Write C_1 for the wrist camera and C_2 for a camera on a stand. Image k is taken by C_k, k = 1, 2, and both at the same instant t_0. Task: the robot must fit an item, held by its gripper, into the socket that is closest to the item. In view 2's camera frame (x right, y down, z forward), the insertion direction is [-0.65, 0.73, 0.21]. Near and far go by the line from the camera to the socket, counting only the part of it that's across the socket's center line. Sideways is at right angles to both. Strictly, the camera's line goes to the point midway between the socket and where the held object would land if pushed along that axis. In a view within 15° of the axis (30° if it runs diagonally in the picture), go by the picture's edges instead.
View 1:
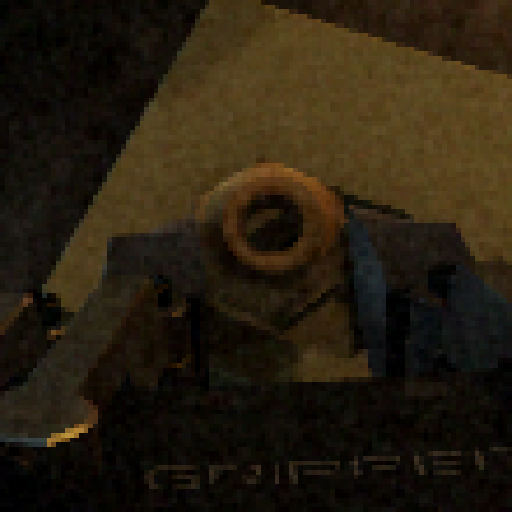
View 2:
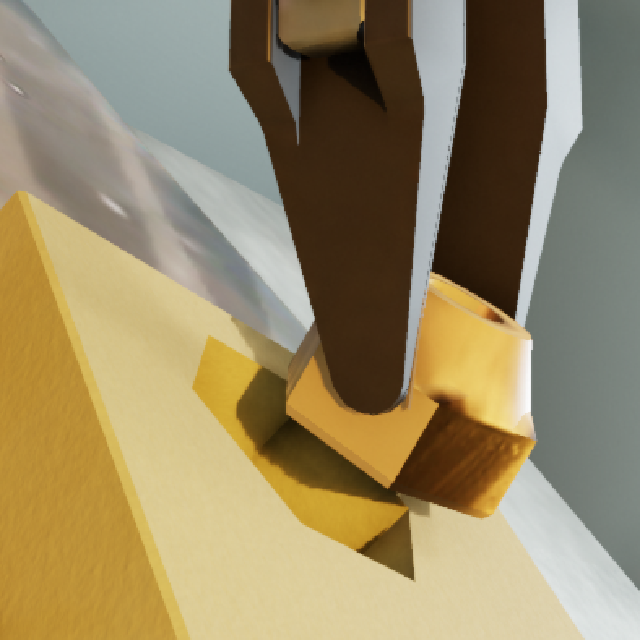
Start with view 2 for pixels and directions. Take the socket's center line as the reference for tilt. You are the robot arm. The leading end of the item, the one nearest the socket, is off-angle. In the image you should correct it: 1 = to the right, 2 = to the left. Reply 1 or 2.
2
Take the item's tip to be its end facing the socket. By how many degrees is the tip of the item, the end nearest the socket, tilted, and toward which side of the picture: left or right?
13° to the right
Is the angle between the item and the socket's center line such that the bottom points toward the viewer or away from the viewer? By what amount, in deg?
toward, 1°
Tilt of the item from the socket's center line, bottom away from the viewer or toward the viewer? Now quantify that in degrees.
toward, 1°
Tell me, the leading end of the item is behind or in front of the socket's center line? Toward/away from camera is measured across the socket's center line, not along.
behind
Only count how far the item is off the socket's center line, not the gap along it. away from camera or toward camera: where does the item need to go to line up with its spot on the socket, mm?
toward camera, 9.3 mm
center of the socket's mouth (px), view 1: (334, 270)
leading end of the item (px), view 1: (269, 256)
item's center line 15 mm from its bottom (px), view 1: (272, 229)
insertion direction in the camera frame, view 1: [0.06, 0.68, 0.73]
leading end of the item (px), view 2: (380, 446)
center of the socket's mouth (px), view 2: (306, 452)
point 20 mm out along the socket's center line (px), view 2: (440, 314)
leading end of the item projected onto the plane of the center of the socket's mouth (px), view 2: (359, 467)
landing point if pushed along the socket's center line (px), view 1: (270, 266)
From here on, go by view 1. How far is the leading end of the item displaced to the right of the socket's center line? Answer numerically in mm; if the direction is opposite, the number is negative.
-10.5
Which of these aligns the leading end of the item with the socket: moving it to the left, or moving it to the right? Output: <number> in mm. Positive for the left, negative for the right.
-10.5
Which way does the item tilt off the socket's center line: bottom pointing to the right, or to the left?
left
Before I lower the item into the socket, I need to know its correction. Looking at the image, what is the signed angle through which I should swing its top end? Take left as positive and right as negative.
4°
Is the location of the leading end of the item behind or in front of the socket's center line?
behind
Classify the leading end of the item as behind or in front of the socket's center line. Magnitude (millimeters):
behind, 1.6 mm
